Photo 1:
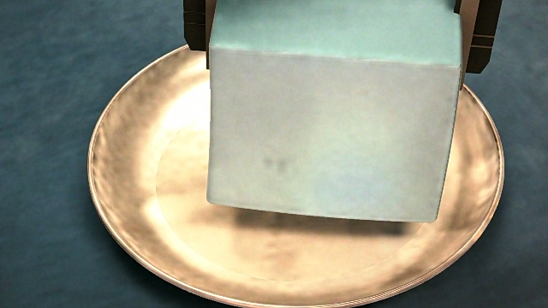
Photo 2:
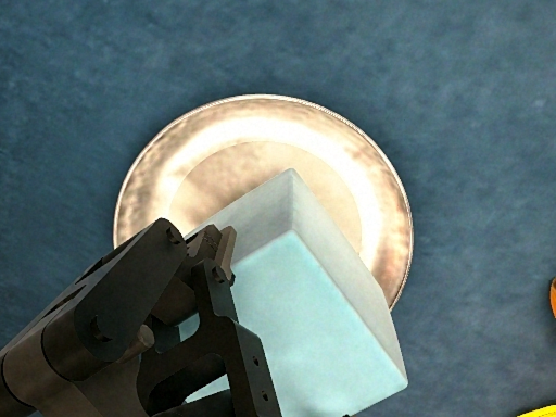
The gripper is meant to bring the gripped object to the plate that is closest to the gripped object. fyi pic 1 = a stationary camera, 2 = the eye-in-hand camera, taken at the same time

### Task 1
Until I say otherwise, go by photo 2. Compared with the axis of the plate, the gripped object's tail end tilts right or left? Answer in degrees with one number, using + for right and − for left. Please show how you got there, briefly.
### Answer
Leading end at x=273, y=268
50 mm back along its center line: x=267, y=331
If it were straight, that would be at x=269, y=324
The difference has a component of 1.5 px left
At about 2.77 px/mm, that's 1.5 / 2.77 = 0.5 mm
Its tail end leans asin(0.5 / 50) = 1° that way, so its leading end points right
=> -1
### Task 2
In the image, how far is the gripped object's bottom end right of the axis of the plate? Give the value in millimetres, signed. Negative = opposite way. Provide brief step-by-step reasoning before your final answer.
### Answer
Leading end at x=273, y=268, plate at x=262, y=247
Gap along the axis ≈ 5.1 mm
Pushed straight in, it lands at x=274, y=263
Its miss has a component of 13.6 px right
Scale that way ≈ 2.17 px/mm
Offset = 13.6 / 2.17 = 6.3 mm
=> 6.3
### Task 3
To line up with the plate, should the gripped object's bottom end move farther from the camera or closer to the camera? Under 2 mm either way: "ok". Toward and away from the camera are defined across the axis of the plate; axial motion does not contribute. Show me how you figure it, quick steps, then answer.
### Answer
Photo 2: leading end at x=273, y=268, plate at x=262, y=247
Photo 1: leading end at x=324, y=140, plate at x=295, y=150
Let g be the gap along the axis, d the offset away from photo 2's camera, and s the offset to the right in photo 2
s ≈ 6.3 mm
In photo 2 it looks 8.4 mm out along the axis: 0.37 g + 0.93 d - 0.03 s = 8.4
In photo 1 it looks 3.3 mm out along the axis: 0.73 g - 0.48 d + 0.49 s = 3.3
Solving: g = 5.0 mm, d = 7.2 mm
=> Closer
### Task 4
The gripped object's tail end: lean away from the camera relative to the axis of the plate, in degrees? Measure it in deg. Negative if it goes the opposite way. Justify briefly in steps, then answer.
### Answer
Leading end at x=273, y=268
50 mm back along its center line: x=267, y=331
If it were straight, that would be at x=269, y=324
The difference has a component of 7.4 px farther from the camera
At about 2.46 px/mm, that's 7.4 / 2.46 = 3.0 mm
Its tail end leans asin(3.0 / 50) = 3° that way, so its leading end points closer to the camera
=> 3
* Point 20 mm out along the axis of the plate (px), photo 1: x=295, y=104
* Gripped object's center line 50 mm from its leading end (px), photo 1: x=333, y=23
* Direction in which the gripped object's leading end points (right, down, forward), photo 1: [-0.03, 0.69, 0.72]
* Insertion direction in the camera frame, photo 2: [0.02, -0.29, 0.96]
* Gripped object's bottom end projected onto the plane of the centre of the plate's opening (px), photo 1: x=324, y=151
